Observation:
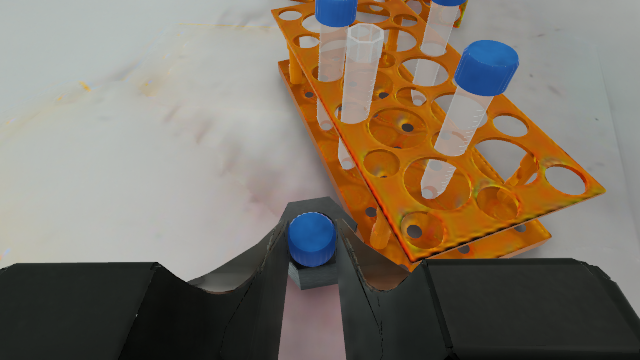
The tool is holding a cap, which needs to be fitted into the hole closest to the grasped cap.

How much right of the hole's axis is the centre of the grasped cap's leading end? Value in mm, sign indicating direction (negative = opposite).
-1.7
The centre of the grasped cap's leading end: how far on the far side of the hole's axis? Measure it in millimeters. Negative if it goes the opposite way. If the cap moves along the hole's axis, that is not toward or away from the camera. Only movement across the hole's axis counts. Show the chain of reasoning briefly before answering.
Bottom at (312, 244), hole at (314, 230)
Gap along the axis ≈ 14.6 mm
Pushed straight in, it lands at (313, 257)
Its miss has a component of 26.8 px closer to the camera
Scale that way ≈ 1.81 px/mm
Offset = 26.8 / 1.81 = 14.8 mm
Final answer: -14.8
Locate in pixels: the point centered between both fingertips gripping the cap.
(311, 216)
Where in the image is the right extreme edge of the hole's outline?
(336, 228)
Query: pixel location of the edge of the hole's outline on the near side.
(315, 250)
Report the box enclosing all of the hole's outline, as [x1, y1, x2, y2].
[293, 211, 336, 250]
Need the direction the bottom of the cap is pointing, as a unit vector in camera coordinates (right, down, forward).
[0.01, 0.59, 0.80]
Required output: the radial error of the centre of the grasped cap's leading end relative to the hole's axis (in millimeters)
14.9
